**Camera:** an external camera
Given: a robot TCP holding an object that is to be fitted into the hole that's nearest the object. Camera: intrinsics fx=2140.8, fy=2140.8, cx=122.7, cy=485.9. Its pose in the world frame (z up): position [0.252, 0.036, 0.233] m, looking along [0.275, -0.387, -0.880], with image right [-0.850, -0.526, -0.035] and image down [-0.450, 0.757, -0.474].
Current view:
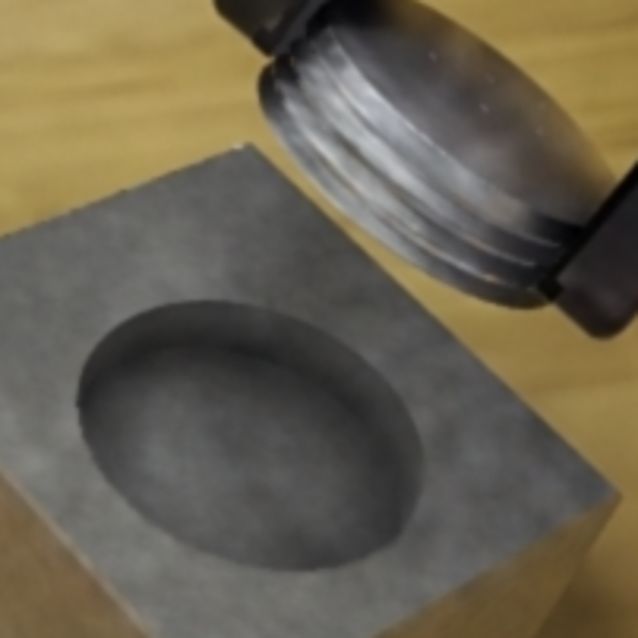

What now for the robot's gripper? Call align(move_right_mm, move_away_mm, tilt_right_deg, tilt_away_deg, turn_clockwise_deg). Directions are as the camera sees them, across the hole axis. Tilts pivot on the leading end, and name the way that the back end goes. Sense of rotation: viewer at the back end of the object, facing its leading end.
align(-3.7, -4.2, -13, -15, 0)
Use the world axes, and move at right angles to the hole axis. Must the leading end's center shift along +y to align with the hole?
yes
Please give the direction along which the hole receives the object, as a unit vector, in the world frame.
[0.12, 0.33, -0.94]
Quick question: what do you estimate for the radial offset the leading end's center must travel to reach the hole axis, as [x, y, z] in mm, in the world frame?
[2.7, 4.5, 1.9]
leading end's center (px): (411, 180)
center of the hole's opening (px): (253, 428)
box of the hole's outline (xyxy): [77, 301, 424, 570]
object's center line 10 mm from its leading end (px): (485, 85)
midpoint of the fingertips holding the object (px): (423, 161)
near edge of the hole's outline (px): (197, 550)
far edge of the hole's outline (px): (303, 320)
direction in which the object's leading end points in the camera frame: [-0.52, 0.68, 0.52]
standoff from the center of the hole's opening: 29 mm
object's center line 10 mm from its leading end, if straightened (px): (454, 85)
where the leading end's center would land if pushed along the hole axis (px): (303, 416)
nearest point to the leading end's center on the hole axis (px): (356, 191)
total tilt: 20°
